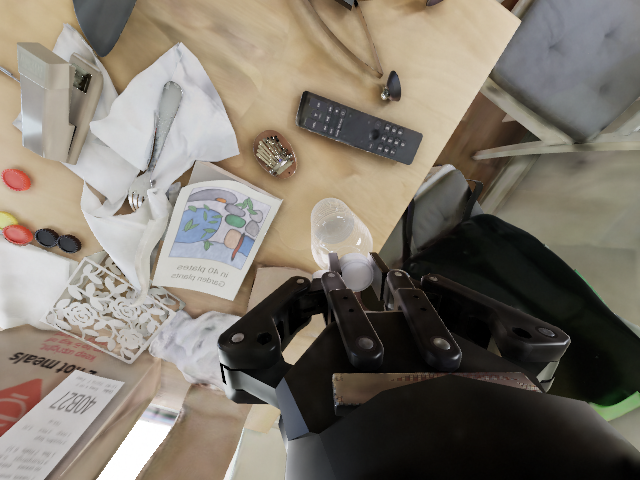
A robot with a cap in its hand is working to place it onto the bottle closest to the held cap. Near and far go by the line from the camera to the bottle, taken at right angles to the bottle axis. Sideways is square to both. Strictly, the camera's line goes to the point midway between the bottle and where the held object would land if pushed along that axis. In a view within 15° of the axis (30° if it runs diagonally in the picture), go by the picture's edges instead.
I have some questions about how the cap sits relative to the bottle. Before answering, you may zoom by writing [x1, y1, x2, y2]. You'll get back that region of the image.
[290, 200, 390, 300]
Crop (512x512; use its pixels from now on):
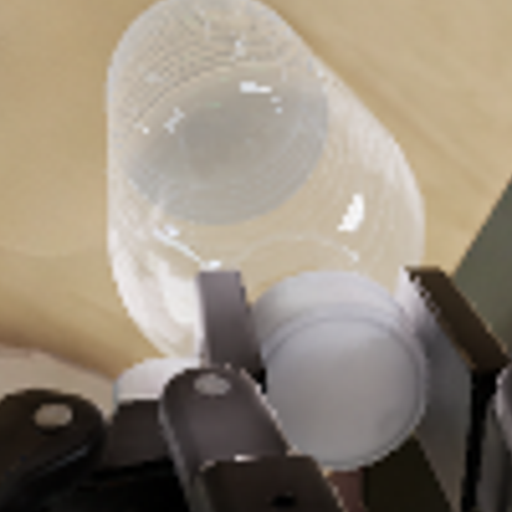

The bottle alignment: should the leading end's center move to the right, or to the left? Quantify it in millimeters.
1.6 mm left

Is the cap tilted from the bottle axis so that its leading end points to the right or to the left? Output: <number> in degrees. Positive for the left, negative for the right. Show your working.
Leading end at (322, 355)
10 mm back along its center line: (334, 385)
If it were straight, that would be at (335, 386)
The difference has a component of 0.8 px to the left
At about 6.95 px/mm, that's 0.8 / 6.95 = 0.1 mm
Its rear end leans asin(0.1 / 10) = 1° that way, so its leading end points to the right
Answer: -1
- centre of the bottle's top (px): (294, 312)
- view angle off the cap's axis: 28 degrees
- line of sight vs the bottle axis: 26 degrees
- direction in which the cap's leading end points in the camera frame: [-0.02, -0.31, 0.95]
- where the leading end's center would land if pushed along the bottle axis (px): (306, 317)
